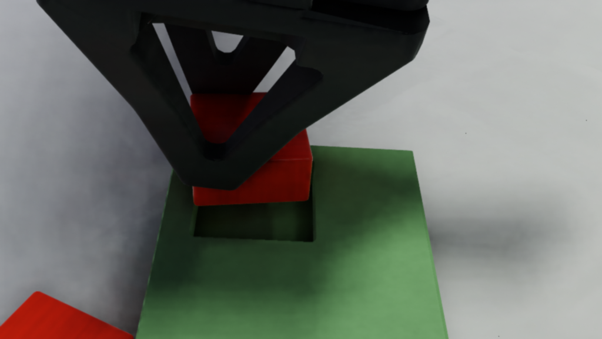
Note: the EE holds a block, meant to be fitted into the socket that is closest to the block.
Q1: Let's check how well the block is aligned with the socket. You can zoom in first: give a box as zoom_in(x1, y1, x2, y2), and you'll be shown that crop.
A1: zoom_in(90, 60, 310, 280)
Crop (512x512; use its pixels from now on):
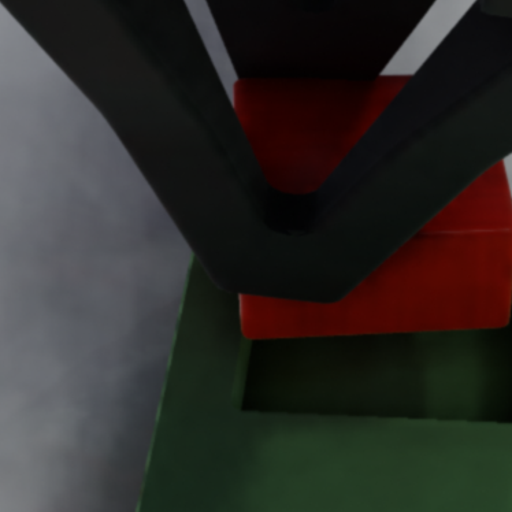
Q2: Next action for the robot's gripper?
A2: Twist the block 8° clockwise, as seen from its top. Move the block 2.5 mm to the right and 7.6 mm nearer to the camera. Then guide it straight in.
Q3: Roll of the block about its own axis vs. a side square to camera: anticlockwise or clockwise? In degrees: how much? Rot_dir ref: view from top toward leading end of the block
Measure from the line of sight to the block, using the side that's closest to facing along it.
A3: 5° anticlockwise
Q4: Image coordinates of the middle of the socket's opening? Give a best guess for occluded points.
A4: [386, 314]
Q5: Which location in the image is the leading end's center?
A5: [367, 248]
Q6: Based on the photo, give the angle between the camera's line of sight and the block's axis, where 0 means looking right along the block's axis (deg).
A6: 49
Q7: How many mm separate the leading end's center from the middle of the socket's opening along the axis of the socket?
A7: 4.1 mm
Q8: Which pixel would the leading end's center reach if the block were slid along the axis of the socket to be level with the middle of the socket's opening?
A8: [367, 272]
